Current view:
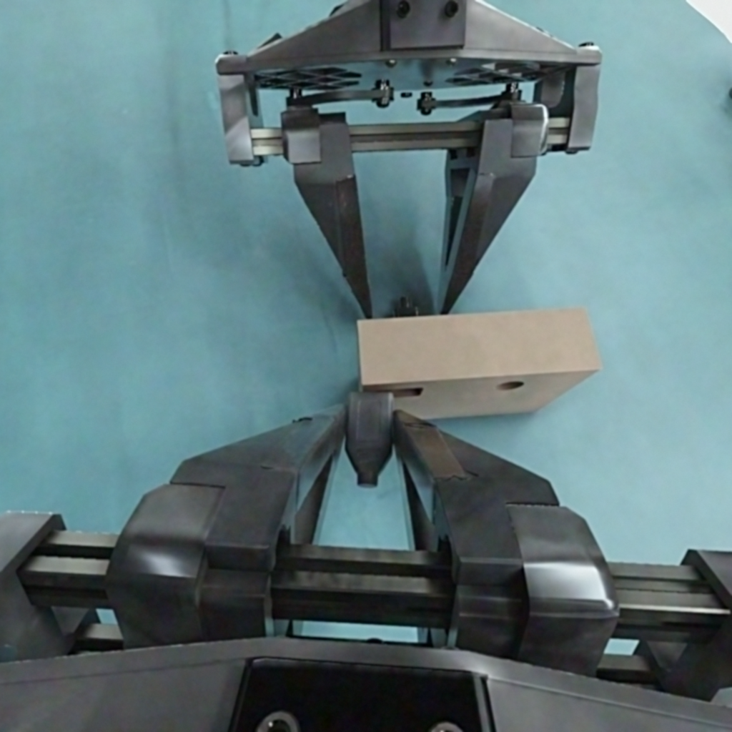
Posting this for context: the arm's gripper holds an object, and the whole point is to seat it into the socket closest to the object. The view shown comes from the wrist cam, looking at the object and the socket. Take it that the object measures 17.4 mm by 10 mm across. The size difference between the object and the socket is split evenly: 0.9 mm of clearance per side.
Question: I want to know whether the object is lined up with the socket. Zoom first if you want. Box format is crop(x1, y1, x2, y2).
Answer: crop(280, 340, 470, 530)
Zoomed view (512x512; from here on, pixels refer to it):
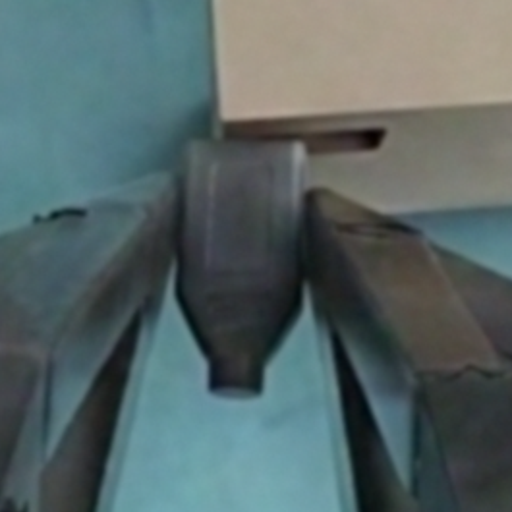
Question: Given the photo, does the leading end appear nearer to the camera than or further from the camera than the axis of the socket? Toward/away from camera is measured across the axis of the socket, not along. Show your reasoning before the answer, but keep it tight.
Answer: Leading end at (246,150), socket at (319,143)
Gap along the axis ≈ 1.3 mm
Pushed straight in, it lands at (245,141)
Its miss has a component of 8.6 px nearer to the camera
Scale that way ≈ 1.95 px/mm
Offset = 8.6 / 1.95 = 4.4 mm
=> Nearer
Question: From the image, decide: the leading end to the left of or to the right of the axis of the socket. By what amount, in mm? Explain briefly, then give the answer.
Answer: Leading end at (246,150), socket at (319,143)
Gap along the axis ≈ 1.3 mm
Pushed straight in, it lands at (245,141)
Its miss has a component of 73.2 px to the left
Scale that way ≈ 6.77 px/mm
Offset = 73.2 / 6.77 = 10.8 mm
=> 10.8 mm left
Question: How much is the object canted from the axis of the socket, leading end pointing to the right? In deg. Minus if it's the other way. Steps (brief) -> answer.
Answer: Leading end at (246,150)
30 mm back along its center line: (237,355)
If it were straight, that would be at (263,360)
The difference has a component of 24.8 px to the left
At about 7.38 px/mm, that's 24.8 / 7.38 = 3.4 mm
Its back end leans asin(3.4 / 30) = 7° that way, so its leading end points to the right
=> +7
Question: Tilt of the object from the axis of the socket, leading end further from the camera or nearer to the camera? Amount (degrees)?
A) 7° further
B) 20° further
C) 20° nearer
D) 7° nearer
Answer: A
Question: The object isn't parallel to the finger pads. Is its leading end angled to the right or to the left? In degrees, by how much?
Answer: 0°
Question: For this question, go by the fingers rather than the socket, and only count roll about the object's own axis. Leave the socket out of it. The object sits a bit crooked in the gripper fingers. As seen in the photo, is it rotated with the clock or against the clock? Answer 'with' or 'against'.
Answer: against
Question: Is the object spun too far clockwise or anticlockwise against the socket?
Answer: anticlockwise
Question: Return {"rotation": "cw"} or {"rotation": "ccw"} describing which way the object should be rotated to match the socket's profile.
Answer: {"rotation": "cw"}
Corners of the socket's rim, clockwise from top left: (256,135), (389,127), (378,150), (254,158)
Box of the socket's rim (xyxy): [254, 127, 389, 158]
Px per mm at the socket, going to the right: 6.7
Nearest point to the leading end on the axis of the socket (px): (320,151)
